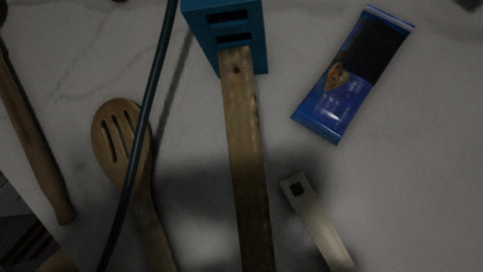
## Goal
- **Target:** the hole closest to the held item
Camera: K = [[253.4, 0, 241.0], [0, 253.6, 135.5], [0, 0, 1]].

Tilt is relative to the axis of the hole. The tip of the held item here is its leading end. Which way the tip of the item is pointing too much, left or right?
It points too much to the left.
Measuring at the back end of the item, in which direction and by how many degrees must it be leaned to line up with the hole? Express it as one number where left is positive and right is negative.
+3°
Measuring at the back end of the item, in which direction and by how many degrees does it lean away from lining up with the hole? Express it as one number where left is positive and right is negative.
-3°
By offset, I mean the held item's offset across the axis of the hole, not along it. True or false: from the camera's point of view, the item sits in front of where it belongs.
True
